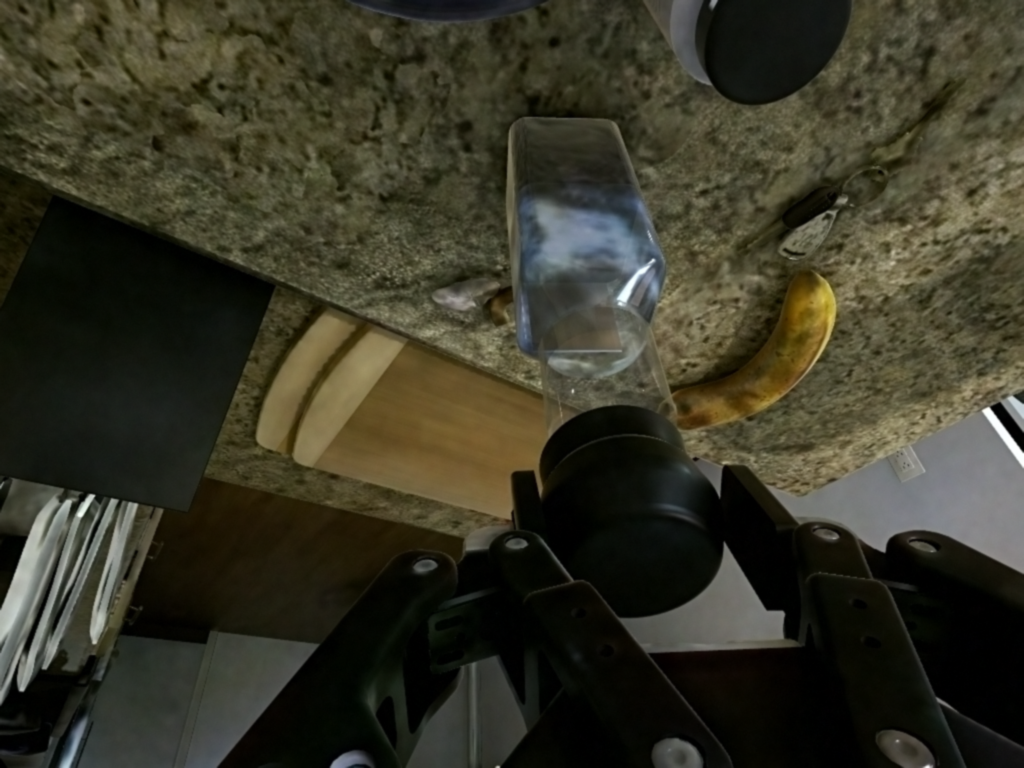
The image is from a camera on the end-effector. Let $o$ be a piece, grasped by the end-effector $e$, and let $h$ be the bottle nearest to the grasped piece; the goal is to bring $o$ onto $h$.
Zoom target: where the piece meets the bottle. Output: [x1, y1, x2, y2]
[500, 330, 800, 630]
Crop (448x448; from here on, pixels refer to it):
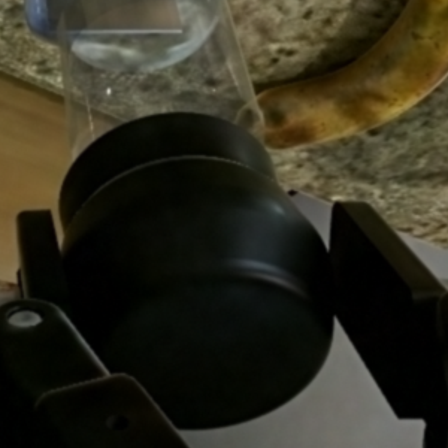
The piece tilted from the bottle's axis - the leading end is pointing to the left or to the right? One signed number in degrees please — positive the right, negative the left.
-3
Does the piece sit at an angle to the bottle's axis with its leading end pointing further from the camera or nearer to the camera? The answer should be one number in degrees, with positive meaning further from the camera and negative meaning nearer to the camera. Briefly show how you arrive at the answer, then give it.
If it were straight, the piece would be seen about 59° from end-on
It's seen about 42° from end-on
Its rear end leans 59 - 42 = 17° nearer to the camera, so its leading end points further from the camera
Final answer: +17
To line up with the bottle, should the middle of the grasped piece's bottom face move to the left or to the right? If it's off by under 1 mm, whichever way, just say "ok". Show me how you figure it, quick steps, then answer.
Leading end at [167, 200], bottle at [168, 155]
Gap along the axis ≈ 11.5 mm
Pushed straight on, it lands at [159, 157]
Its miss has a component of 8.9 px to the left
Scale that way ≈ 4.47 px/mm
Offset = 8.9 / 4.47 = 2.0 mm
Final answer: right
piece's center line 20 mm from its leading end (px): [184, 267]
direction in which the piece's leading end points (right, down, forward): [-0.02, -0.54, 0.84]
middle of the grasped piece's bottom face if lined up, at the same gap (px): [176, 199]
